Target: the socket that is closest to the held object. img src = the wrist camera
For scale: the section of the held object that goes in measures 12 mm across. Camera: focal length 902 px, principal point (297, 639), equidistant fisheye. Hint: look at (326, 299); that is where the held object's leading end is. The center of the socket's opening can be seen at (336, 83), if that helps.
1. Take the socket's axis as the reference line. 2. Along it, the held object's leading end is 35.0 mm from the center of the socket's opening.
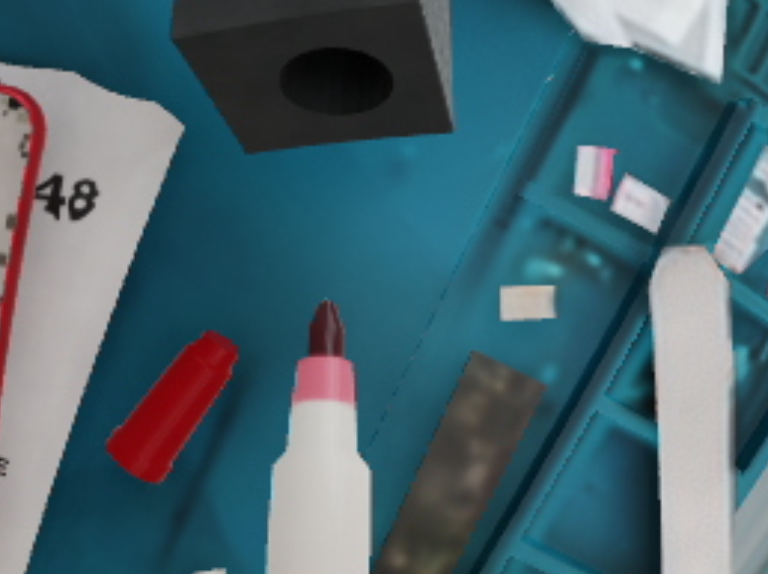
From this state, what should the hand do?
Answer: Tilt the held object's rear end 4.5 degrees toward the viewer, pivoting on its leading end. Then guide it straight in.
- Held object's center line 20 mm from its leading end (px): (321, 455)
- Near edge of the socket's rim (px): (337, 47)
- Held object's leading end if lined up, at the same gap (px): (328, 300)
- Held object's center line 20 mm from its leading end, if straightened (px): (320, 452)
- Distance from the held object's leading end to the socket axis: 0.3 mm
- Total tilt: 4.5 degrees
